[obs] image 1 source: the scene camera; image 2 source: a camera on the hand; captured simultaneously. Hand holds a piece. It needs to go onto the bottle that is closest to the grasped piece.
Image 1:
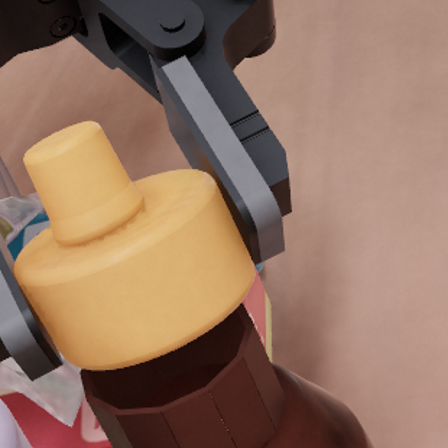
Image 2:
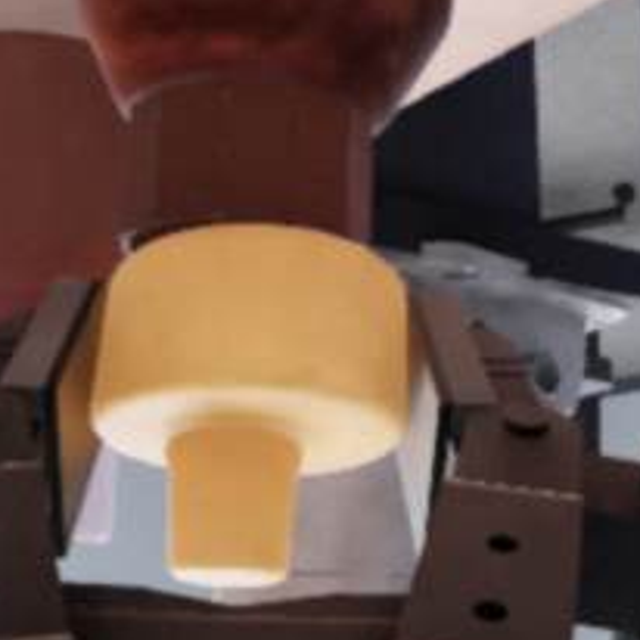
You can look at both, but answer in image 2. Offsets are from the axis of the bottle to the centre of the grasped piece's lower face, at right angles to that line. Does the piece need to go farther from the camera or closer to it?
Farther from the camera, by 2.7 mm.
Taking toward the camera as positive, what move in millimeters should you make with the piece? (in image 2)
-2.7 mm
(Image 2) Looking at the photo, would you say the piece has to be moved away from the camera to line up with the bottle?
Yes
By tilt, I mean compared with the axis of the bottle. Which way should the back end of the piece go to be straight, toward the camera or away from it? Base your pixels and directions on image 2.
Away from the camera, by 12°.
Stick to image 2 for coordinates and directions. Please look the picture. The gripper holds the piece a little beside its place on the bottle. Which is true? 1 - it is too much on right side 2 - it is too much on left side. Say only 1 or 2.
1
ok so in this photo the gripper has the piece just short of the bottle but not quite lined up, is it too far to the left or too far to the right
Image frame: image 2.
too far to the right
